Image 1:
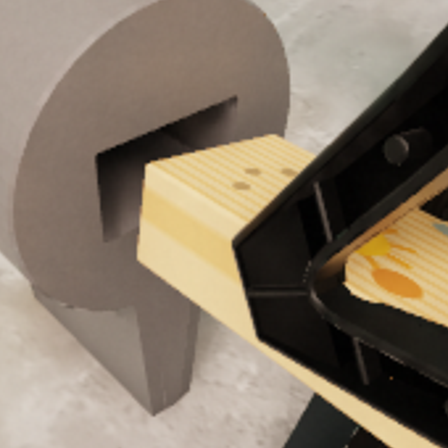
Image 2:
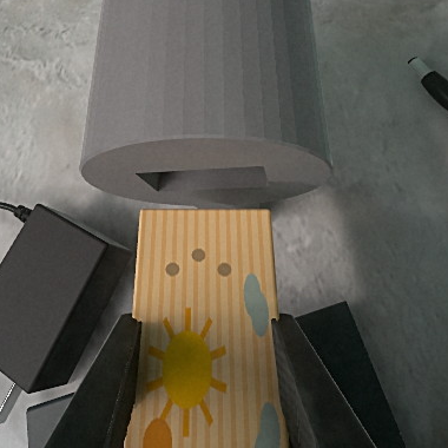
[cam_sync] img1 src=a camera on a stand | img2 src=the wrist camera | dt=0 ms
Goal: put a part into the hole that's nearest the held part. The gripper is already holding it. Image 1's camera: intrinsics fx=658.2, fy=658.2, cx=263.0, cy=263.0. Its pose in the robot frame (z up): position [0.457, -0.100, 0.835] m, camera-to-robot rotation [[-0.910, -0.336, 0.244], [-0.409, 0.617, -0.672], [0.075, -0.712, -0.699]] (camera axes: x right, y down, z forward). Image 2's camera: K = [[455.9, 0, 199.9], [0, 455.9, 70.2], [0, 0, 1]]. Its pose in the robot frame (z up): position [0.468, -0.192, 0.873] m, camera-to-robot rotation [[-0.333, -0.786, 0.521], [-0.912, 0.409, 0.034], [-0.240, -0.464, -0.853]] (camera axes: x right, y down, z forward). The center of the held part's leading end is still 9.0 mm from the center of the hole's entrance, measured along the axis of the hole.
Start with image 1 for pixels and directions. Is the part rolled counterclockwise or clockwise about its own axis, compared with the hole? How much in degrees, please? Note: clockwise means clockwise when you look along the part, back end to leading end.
Clockwise, 12°
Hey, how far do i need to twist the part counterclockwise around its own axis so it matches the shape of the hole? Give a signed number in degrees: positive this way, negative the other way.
12
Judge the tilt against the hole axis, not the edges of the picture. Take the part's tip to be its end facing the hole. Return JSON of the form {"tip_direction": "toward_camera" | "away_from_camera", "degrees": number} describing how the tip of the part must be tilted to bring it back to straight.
{"tip_direction": "toward_camera", "degrees": 2}
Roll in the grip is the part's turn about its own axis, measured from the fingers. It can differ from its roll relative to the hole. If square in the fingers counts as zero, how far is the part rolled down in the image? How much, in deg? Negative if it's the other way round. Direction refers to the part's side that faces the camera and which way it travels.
1
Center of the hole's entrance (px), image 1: (172,168)
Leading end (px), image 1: (207,193)
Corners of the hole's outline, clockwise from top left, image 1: (94,154), (238,94), (232,178), (103,244)
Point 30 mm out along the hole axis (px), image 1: (302,261)
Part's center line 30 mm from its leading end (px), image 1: (353,281)
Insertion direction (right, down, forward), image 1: [-0.71, -0.53, 0.46]
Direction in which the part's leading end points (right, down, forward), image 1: [-0.73, -0.47, 0.50]
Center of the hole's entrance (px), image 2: (205,180)
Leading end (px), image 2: (205,218)
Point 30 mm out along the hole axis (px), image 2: (205,322)
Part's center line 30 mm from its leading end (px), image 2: (205,373)
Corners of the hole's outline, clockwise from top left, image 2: (134,173), (263,165), (270,186), (157,191)
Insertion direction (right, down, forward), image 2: [0.01, -0.88, 0.48]
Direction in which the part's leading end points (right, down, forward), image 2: [0.01, -0.84, 0.54]
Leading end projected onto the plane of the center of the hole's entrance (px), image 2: (205,180)
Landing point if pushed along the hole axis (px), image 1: (172,167)
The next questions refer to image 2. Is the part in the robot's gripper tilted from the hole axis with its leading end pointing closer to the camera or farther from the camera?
Farther
